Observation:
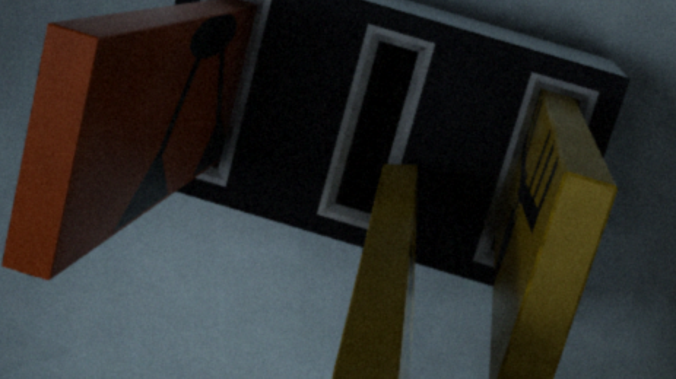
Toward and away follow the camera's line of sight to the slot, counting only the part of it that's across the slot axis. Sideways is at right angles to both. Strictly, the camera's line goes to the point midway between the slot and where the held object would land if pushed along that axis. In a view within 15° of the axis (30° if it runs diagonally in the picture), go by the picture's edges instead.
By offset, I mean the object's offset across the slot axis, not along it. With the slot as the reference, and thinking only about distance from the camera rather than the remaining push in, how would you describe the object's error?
Further from the camera than the target

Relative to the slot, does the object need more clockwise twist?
Yes.

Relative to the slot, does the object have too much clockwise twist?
No.

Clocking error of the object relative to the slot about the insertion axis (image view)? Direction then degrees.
CCW 14 deg

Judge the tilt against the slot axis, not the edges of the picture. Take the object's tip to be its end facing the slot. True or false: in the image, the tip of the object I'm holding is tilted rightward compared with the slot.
False

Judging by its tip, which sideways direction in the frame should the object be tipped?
Right

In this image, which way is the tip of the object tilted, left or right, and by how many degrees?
Left, 5 degrees

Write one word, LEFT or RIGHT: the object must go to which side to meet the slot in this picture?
LEFT
